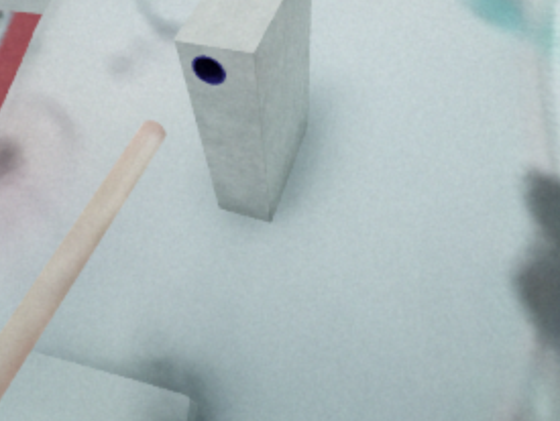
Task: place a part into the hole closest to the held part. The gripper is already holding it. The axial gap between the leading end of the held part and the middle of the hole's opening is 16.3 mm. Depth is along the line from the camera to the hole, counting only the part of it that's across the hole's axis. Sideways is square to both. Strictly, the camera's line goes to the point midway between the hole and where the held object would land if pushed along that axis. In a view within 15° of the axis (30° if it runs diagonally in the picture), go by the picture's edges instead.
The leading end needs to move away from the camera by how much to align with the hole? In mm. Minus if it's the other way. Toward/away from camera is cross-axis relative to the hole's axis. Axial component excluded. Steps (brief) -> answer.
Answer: Leading end at (155, 128), hole at (208, 70)
Gap along the axis ≈ 16.3 mm
Pushed straight in, it lands at (197, 61)
Its miss has a component of 1.8 px toward the camera
Scale that way ≈ 3.76 px/mm
Offset = 1.8 / 3.76 = 0.5 mm
So: 0.5
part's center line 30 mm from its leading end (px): (42, 300)
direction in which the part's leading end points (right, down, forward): [0.37, -0.77, 0.51]
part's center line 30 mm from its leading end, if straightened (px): (45, 301)
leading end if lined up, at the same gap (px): (168, 137)
